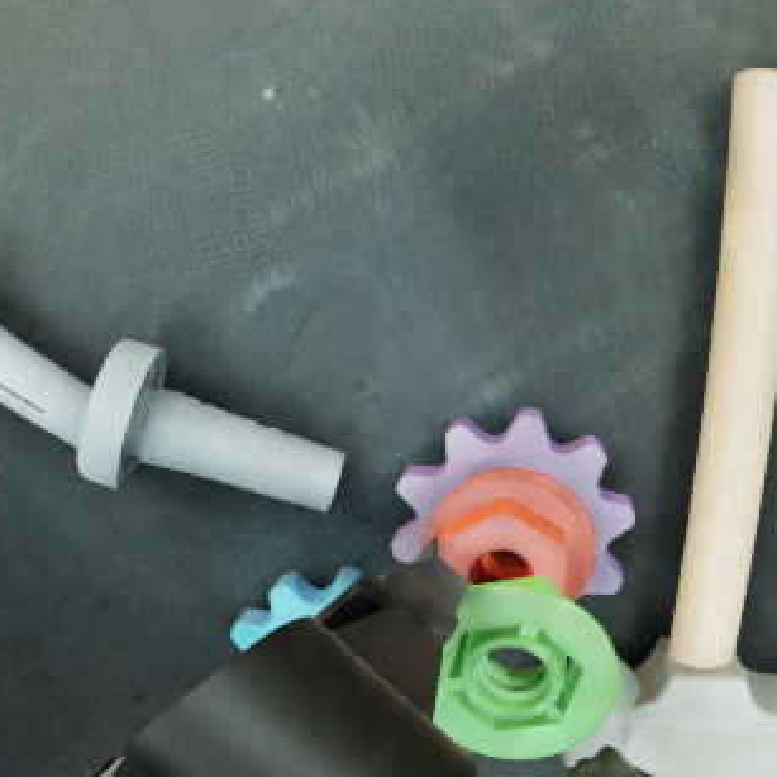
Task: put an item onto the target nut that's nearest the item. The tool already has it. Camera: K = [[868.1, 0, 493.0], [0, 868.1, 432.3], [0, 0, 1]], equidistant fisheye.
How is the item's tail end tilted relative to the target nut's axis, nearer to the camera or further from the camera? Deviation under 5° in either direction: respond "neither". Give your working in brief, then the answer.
Leading end at (518, 639)
10 mm back along its center line: (513, 672)
If it were straight, that would be at (516, 666)
The difference has a component of 6.8 px further from the camera
At about 5.37 px/mm, that's 6.8 / 5.37 = 1.3 mm
Its tail end leans asin(1.3 / 10) = 7° that way, so its leading end points nearer to the camera
Final answer: Further
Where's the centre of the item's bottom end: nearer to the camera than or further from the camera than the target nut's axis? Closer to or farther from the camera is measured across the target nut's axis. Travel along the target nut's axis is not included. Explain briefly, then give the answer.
Leading end at (518, 639), target nut at (501, 581)
Gap along the axis ≈ 17.0 mm
Pushed straight on, it lands at (521, 601)
Its miss has a component of 18.0 px further from the camera
Scale that way ≈ 4.81 px/mm
Offset = 18.0 / 4.81 = 3.7 mm
Final answer: Further
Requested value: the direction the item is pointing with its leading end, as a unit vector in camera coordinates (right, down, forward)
[0.11, -0.33, 0.94]
